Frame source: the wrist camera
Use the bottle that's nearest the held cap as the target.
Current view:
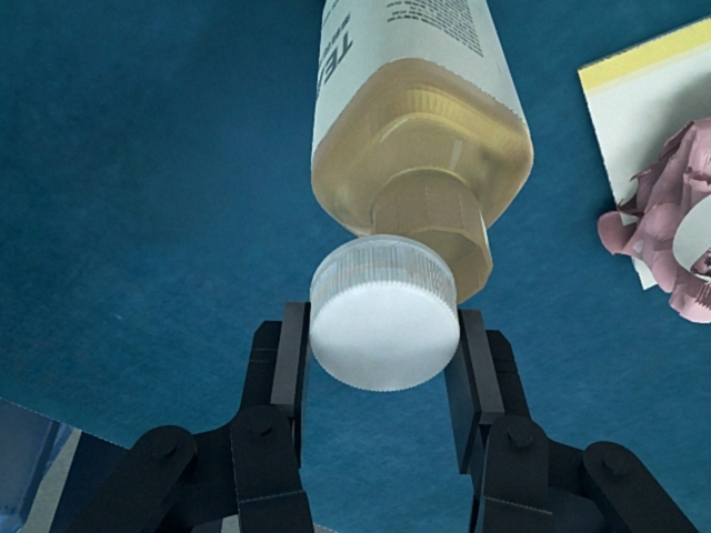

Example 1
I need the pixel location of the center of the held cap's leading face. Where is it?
[382, 294]

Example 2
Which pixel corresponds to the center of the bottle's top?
[431, 270]

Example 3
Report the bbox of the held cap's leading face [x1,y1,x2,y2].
[310, 234, 454, 346]

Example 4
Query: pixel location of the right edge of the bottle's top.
[492, 266]

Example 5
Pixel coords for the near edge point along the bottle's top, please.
[430, 225]

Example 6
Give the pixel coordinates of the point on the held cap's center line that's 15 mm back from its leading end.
[384, 332]

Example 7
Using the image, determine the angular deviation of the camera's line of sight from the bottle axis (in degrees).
46 deg

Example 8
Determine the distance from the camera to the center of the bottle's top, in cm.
18.1 cm

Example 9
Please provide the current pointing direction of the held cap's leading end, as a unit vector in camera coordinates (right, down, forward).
[0.01, -0.59, 0.80]

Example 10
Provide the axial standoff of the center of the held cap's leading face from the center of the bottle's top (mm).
6.3 mm

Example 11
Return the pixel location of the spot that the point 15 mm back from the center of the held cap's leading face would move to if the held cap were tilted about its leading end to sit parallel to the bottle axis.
[384, 338]

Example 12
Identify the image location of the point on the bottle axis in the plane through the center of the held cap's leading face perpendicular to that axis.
[433, 287]

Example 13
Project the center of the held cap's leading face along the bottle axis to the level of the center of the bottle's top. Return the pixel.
[381, 276]

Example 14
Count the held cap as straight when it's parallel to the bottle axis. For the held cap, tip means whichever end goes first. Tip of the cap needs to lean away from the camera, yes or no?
No

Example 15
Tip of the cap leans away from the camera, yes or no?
Yes

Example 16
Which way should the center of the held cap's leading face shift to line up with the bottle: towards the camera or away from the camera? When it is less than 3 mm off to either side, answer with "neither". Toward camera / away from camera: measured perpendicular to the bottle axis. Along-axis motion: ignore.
neither

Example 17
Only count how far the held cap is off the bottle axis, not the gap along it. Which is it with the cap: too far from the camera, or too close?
Too far from the camera, 1.0 mm.

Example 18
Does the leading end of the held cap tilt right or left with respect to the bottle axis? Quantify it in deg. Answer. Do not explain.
Left, 1 deg

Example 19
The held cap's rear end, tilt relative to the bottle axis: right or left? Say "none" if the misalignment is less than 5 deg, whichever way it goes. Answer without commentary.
none

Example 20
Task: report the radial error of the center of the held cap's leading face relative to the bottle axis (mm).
13.5 mm
